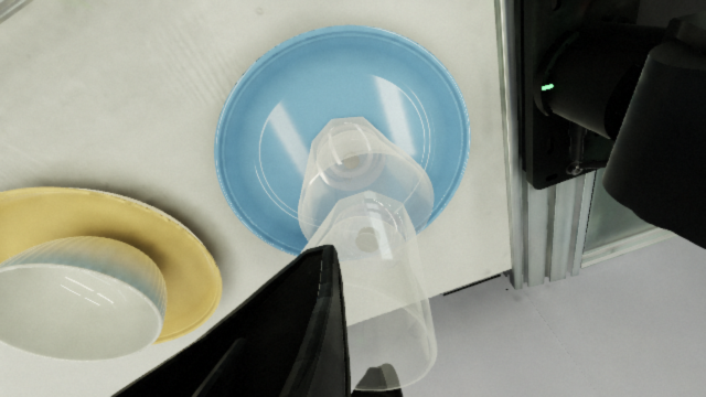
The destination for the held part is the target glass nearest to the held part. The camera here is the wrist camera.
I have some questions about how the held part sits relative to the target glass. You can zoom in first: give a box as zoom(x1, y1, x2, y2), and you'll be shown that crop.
zoom(190, 60, 500, 370)
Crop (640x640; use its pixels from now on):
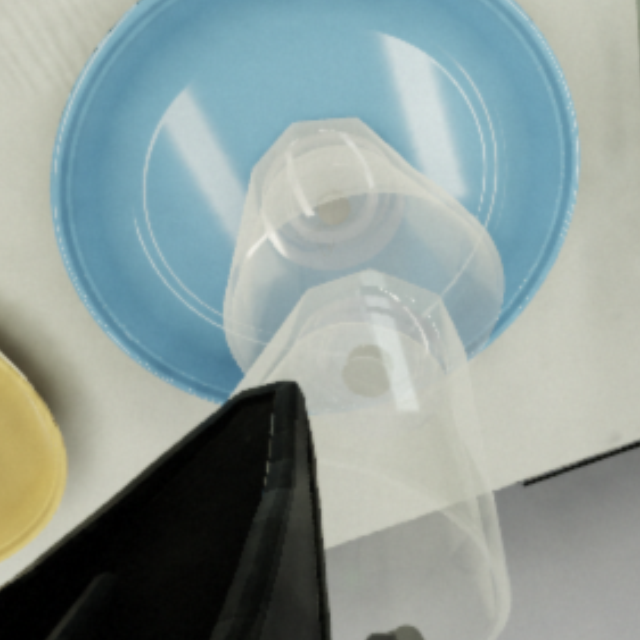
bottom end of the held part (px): (374,343)
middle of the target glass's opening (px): (367,315)
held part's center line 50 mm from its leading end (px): (340,495)
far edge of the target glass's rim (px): (395,404)
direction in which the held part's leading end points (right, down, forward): [0.19, -0.52, 0.84]
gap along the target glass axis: 1.5 cm
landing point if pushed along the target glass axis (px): (364,309)

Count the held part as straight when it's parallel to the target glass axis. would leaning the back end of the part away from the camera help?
yes

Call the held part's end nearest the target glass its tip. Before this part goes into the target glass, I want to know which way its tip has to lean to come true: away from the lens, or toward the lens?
Toward the lens

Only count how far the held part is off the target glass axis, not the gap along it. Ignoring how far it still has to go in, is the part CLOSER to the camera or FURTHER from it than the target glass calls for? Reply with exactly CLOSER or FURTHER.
CLOSER

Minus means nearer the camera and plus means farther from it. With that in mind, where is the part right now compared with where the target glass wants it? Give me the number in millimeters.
-3 mm

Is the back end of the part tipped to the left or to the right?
left

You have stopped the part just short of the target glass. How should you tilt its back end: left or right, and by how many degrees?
Right, 18°
